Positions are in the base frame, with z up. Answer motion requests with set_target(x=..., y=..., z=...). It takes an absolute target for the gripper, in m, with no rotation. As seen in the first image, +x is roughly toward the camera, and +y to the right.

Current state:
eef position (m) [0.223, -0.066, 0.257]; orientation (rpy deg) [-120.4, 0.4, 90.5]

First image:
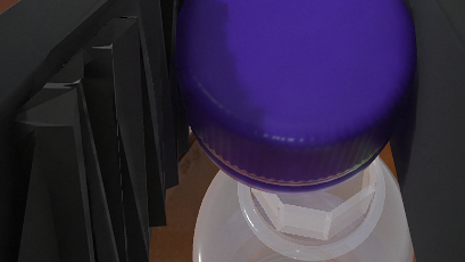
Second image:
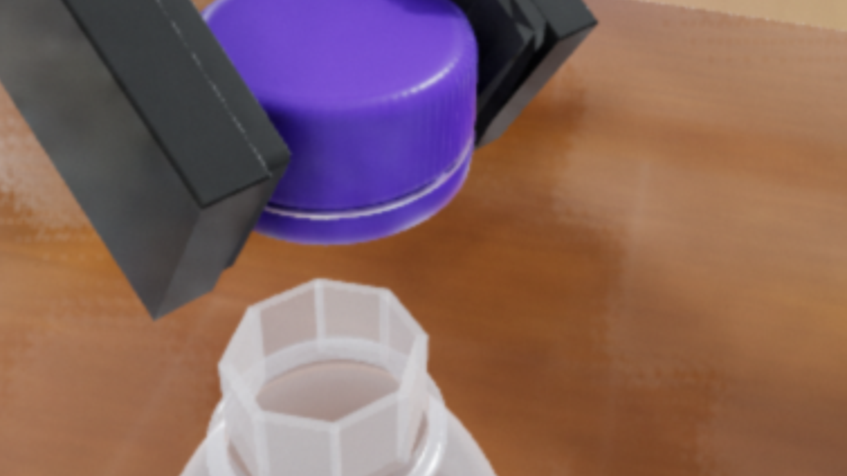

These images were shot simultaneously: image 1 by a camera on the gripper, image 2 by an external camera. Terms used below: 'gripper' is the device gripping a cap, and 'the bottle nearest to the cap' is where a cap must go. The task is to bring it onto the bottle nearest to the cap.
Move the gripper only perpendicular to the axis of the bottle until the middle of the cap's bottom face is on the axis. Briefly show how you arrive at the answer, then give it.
Now at [0.223, -0.066, 0.257]
Move by [-0.003, 0.005, 0.000]
x: 0.223 - 0.003 = 0.220
y: -0.066 + 0.005 = -0.061
z: 0.257 + 0.000 = 0.257
Answer: set_target(x=0.220, y=-0.061, z=0.257)
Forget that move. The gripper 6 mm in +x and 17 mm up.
set_target(x=0.229, y=-0.066, z=0.274)
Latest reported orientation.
[-120.4, 0.4, 90.5]
